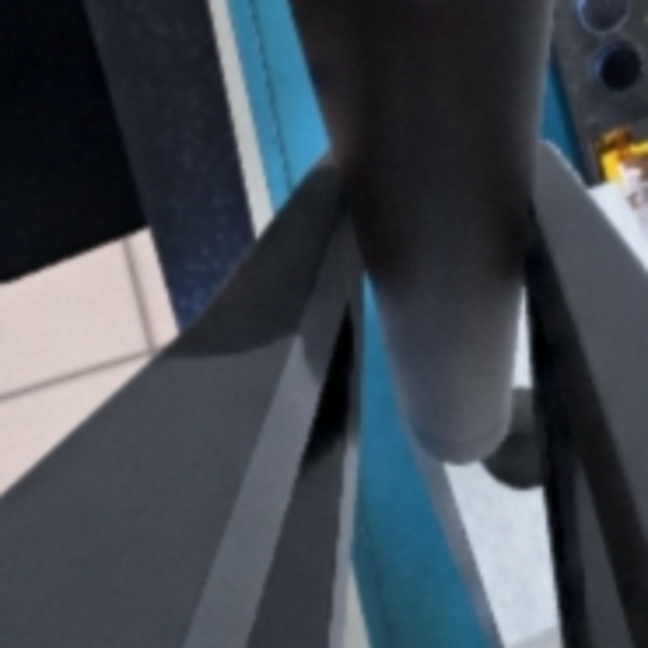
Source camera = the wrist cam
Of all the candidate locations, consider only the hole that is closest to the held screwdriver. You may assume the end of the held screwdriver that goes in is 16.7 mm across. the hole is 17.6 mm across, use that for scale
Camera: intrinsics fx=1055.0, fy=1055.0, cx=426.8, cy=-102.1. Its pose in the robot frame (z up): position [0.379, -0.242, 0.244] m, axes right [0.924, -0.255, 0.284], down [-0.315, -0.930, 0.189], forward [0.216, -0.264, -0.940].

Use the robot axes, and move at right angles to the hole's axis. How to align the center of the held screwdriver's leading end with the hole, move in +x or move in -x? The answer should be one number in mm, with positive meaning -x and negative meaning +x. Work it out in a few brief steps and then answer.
Move right ≈ 10.6 mm, along [0.93, -0.21, 0.32]
Move down in the image ≈ -3.9 mm, along [-0.38, -0.51, 0.77]
x: 10.6 × 0.93 + -3.9 × -0.38 = 11.3 mm
=> -11.3

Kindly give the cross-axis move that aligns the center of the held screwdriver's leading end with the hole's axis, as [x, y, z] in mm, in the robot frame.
[11.3, -0.2, 0.3]

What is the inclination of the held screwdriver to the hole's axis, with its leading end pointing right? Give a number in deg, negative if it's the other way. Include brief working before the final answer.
Leading end at (459, 409)
50 mm back along its center line: (450, 316)
If it were straight, that would be at (445, 284)
The difference has a component of 5.3 px right
At about 8.02 px/mm, that's 5.3 / 8.02 = 0.7 mm
Its rear end leans asin(0.7 / 50) = 1° that way, so its leading end points left
=> -1

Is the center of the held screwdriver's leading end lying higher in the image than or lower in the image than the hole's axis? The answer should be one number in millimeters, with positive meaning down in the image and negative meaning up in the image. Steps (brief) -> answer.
Leading end at (459, 409), hole at (522, 436)
Gap along the axis ≈ 29.9 mm
Pushed straight in, it lands at (464, 461)
Its miss has a component of 23.3 px down in the image
Scale that way ≈ 5.97 px/mm
Offset = 23.3 / 5.97 = 3.9 mm
=> 3.9

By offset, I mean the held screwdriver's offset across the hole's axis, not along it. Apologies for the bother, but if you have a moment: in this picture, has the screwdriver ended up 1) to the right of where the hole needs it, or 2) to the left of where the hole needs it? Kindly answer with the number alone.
2

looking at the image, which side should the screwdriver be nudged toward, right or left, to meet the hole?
right

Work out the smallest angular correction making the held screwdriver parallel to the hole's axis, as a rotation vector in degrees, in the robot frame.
[-5, 1, -1]
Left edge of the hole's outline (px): (474, 437)
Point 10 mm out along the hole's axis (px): (522, 420)
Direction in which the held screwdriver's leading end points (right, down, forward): [0.04, 0.61, 0.79]
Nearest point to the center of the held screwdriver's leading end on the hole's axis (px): (523, 382)
